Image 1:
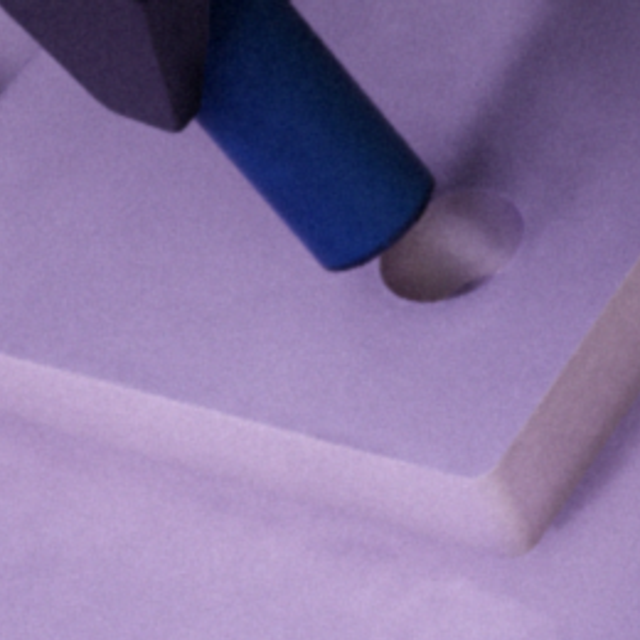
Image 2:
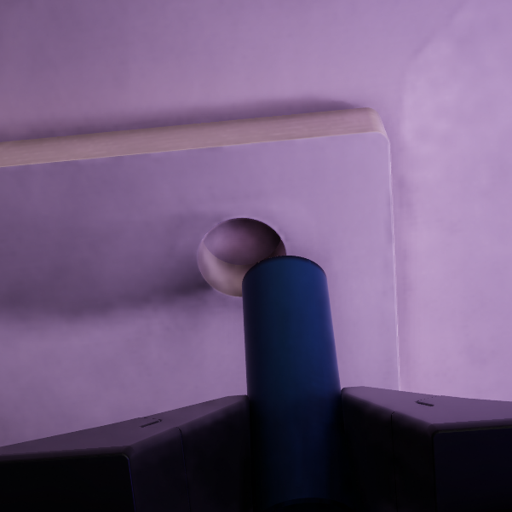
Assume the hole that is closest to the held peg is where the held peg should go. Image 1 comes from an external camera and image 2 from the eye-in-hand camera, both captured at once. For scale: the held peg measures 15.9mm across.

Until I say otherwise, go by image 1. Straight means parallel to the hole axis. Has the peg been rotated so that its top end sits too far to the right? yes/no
no
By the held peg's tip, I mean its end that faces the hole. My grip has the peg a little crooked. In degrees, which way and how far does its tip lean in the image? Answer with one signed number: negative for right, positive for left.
-12.5°
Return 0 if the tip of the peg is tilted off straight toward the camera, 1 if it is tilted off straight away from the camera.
0
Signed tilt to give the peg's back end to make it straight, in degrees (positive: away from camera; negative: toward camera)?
-16.2°
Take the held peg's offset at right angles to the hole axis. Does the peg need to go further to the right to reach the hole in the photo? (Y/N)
Y
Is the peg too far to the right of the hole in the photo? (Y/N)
N
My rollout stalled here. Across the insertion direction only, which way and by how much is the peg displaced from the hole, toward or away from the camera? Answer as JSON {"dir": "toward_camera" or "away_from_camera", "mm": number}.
{"dir": "toward_camera", "mm": 5.1}
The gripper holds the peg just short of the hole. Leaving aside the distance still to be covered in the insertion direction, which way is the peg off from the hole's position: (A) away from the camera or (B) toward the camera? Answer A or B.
B
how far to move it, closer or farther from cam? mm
farther, 5.1 mm
